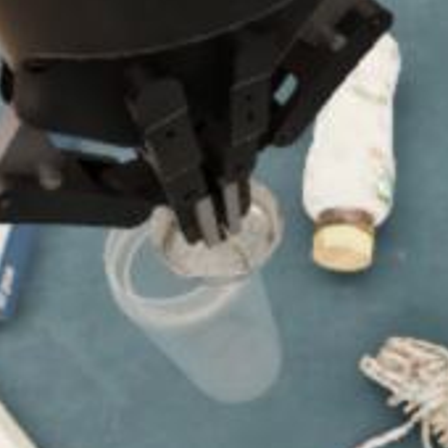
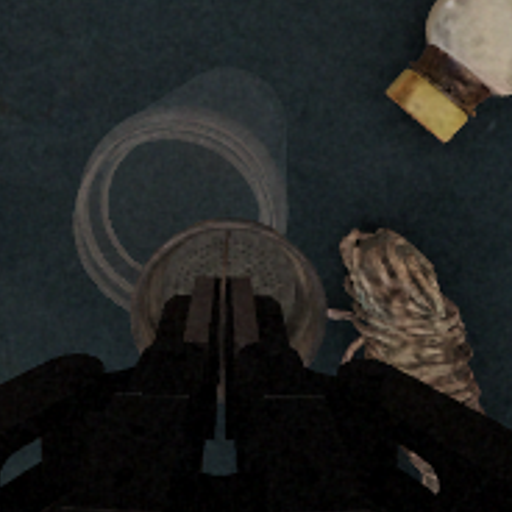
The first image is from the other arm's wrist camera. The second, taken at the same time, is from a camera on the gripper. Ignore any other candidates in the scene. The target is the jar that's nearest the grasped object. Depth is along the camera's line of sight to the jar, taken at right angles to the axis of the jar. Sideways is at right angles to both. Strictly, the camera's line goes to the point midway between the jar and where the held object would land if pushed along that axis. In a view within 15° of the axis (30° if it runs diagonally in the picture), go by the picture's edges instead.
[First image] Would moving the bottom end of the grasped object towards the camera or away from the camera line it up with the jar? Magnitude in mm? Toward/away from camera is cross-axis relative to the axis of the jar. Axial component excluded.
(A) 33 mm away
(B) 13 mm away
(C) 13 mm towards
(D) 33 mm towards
B
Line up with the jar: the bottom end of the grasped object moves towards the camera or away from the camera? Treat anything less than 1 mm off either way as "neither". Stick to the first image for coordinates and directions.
Away
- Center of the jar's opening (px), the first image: (167, 243)
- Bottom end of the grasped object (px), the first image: (219, 241)
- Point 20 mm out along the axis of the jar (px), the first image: (154, 222)
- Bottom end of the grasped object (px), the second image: (228, 290)
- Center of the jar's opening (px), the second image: (170, 230)
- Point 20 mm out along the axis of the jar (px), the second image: (156, 255)
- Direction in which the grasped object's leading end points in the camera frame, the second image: [0.00, -0.20, 0.98]
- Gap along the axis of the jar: 4 mm
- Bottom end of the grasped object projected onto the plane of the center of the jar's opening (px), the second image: (229, 285)
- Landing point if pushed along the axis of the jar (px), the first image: (221, 245)
